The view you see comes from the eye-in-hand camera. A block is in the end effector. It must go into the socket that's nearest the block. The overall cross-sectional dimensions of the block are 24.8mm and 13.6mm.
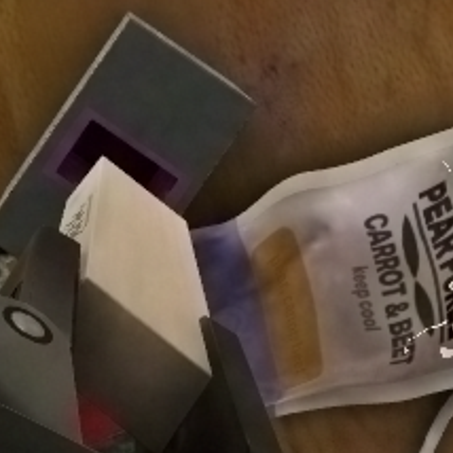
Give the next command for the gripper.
Twist the block 4° counterclockwise, as seen from its rear end. Move the block 2.4 mm left. Then push it straight in.

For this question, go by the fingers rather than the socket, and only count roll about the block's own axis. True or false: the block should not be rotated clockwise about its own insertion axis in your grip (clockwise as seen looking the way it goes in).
True

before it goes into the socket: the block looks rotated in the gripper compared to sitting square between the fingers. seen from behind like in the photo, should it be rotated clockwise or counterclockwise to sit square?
counterclockwise
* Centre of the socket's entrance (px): (116, 175)
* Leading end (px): (126, 211)
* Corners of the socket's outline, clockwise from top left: (91, 118), (178, 179), (141, 232), (55, 171)
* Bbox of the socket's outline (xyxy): [55, 118, 178, 232]
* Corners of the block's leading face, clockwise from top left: (102, 154), (187, 221), (150, 267), (66, 200)

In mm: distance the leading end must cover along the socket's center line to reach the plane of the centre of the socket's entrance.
Unclear when looking along the axis: probably 21 to 44 mm. A look from the side would settle it.
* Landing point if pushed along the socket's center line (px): (125, 174)
